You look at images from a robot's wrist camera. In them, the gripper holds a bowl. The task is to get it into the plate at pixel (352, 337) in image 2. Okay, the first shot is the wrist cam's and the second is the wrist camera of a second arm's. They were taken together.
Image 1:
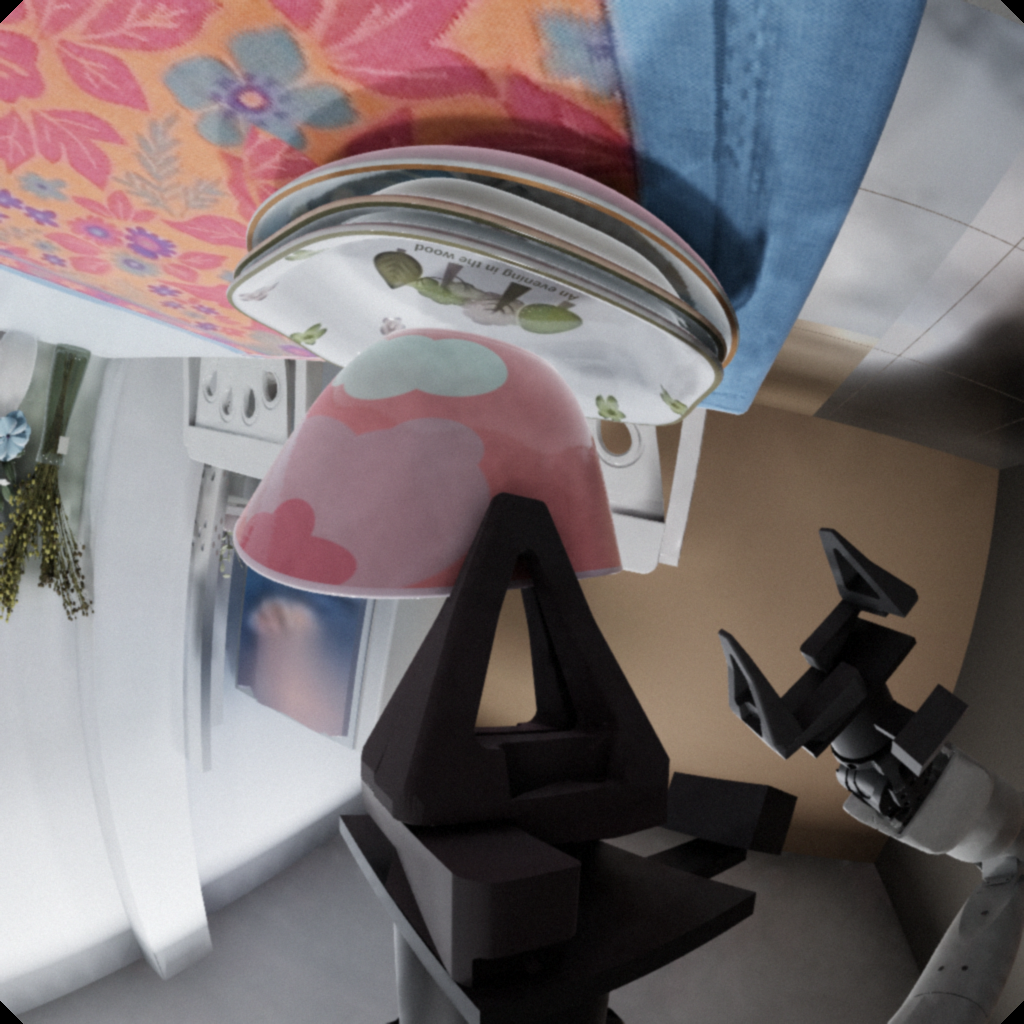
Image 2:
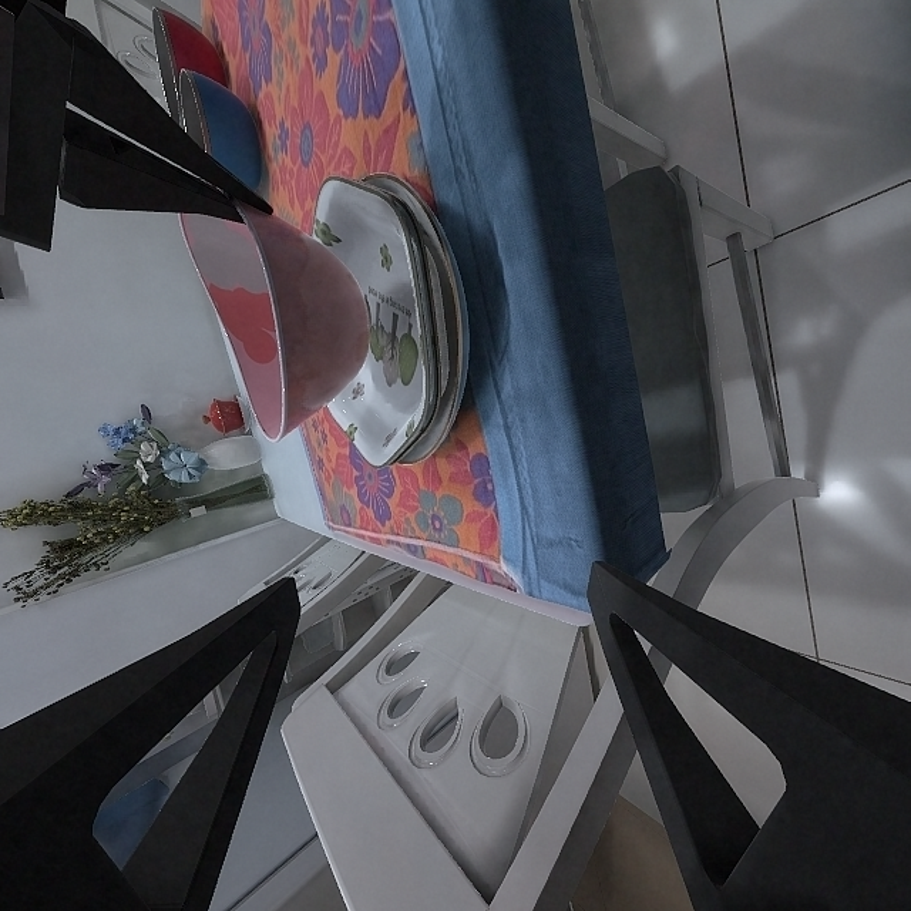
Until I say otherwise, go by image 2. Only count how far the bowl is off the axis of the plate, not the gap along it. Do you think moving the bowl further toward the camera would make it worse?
Yes

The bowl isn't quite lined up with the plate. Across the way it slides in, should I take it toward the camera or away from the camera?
away

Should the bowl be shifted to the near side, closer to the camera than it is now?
No

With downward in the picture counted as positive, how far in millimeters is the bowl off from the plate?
-11 mm

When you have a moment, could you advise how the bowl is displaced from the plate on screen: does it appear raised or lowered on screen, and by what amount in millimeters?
Raised, 11 mm

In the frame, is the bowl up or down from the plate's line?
It's up from the line in the frame.
